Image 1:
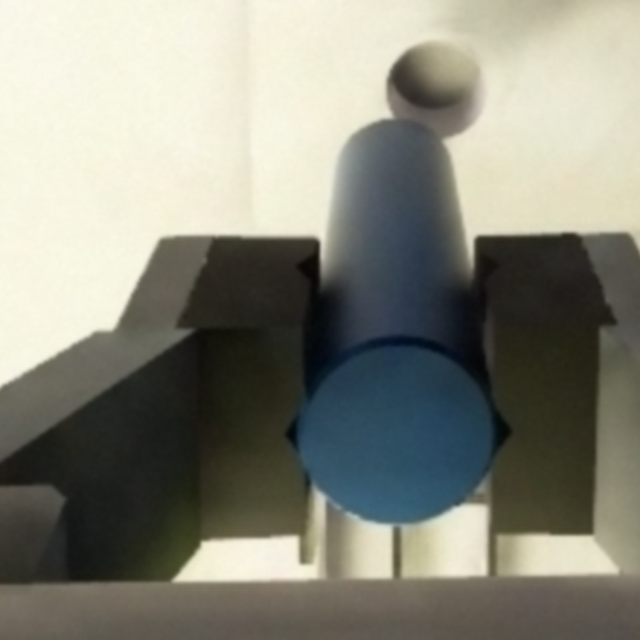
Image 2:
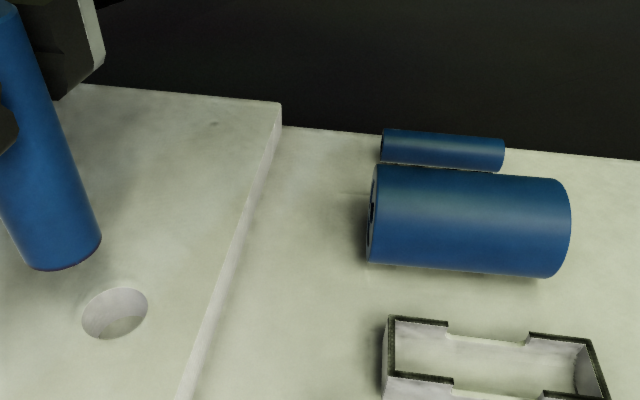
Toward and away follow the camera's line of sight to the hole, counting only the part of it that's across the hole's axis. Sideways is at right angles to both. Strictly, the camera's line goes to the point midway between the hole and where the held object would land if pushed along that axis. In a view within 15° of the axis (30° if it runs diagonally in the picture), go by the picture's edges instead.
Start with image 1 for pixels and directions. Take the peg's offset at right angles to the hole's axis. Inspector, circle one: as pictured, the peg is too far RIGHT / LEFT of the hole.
Left

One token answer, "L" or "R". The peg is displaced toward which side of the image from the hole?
L

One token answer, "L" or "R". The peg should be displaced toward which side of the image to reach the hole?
R
